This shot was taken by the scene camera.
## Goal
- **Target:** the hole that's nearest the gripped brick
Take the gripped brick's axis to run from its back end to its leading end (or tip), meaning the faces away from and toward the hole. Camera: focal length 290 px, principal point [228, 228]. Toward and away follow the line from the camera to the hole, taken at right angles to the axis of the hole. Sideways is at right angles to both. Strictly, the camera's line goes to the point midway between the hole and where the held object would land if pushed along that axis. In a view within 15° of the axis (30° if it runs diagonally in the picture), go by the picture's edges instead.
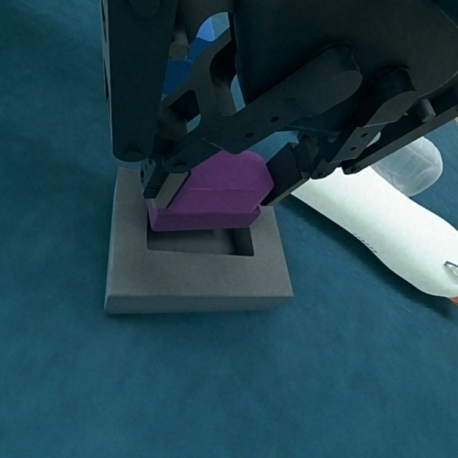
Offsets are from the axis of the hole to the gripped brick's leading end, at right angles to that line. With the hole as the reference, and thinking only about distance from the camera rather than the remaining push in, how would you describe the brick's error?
Further from the camera than the target
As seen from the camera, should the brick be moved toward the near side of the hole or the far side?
near
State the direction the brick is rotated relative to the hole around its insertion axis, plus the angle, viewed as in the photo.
counterclockwise, 9°
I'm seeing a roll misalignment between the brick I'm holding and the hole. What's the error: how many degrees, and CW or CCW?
9° CCW
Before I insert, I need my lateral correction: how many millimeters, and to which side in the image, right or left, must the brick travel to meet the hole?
8.6 mm, right
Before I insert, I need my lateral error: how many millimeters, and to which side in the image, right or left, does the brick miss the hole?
8.6 mm, left
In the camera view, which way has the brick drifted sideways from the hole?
To the left
